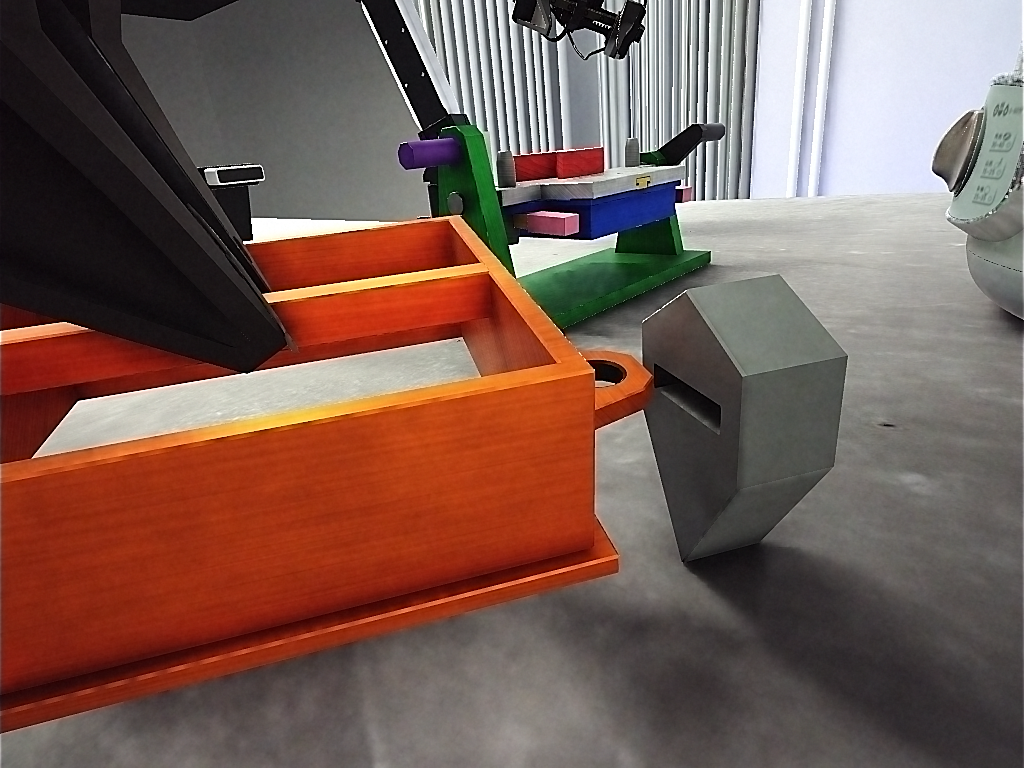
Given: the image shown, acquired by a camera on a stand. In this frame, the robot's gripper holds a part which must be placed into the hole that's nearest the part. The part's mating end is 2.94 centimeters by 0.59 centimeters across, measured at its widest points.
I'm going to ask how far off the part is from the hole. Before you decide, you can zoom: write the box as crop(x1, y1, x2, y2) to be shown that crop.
crop(260, 140, 840, 720)
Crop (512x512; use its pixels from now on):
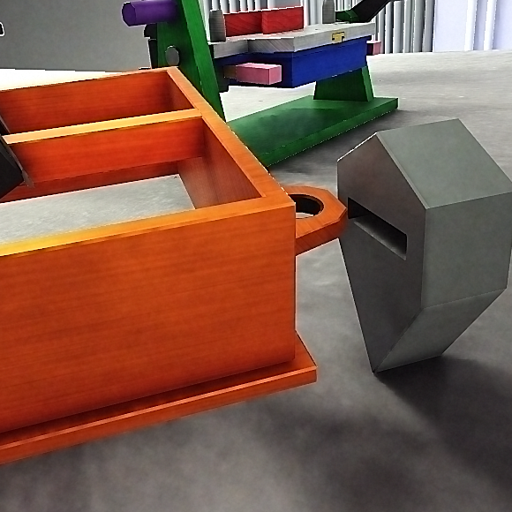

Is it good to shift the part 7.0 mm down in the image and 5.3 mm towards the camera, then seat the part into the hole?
No. Roll the part 7.3 degrees counterclockwise, as seen from its tail end. Then make that move, and slide it straight in.
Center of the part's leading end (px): (337, 207)
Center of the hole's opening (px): (374, 225)
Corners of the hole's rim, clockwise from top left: (347, 196), (407, 235), (406, 261), (347, 218)
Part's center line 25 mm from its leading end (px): (252, 223)
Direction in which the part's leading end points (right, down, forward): [0.96, -0.18, 0.19]
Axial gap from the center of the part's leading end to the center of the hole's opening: 7.1 mm
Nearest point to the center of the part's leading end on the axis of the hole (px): (350, 230)
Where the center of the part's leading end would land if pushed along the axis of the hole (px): (360, 203)
